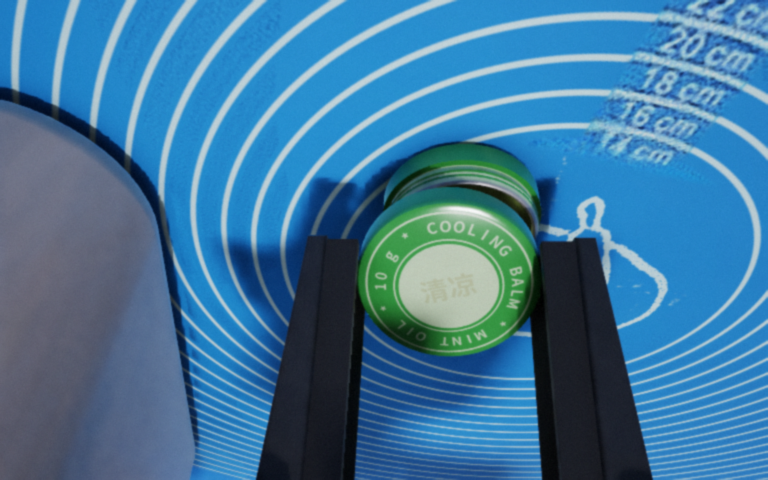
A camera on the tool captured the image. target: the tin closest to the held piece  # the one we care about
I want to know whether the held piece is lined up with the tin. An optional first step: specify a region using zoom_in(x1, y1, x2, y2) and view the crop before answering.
zoom_in(290, 80, 590, 380)
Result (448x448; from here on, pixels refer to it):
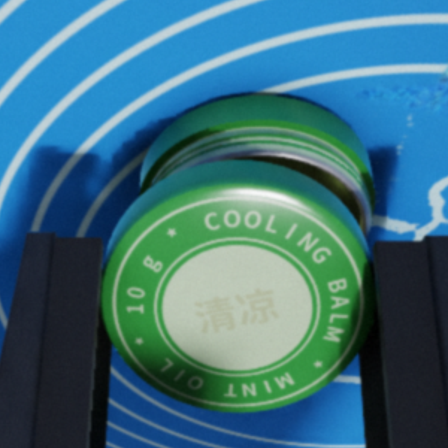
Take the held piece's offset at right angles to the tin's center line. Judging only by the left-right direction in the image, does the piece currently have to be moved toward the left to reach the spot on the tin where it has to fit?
No
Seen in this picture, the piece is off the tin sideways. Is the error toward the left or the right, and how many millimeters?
Toward the left, 4 mm
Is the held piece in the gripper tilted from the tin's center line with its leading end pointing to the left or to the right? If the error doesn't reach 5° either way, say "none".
none
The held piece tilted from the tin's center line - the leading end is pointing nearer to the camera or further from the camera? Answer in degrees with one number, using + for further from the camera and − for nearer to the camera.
20.0
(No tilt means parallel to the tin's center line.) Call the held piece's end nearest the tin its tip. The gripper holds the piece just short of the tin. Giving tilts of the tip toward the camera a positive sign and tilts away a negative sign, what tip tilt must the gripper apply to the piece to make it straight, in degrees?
+20.0°
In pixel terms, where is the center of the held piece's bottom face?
x=235, y=282
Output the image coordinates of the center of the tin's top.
x=255, y=234
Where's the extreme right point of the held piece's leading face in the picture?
x=371, y=278
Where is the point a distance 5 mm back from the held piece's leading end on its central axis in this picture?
x=235, y=297
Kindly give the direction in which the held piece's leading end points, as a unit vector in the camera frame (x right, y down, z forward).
[0.08, -0.47, 0.88]
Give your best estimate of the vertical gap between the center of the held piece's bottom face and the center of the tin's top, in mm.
11 mm
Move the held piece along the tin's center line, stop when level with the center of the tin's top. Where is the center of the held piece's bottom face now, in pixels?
x=234, y=235
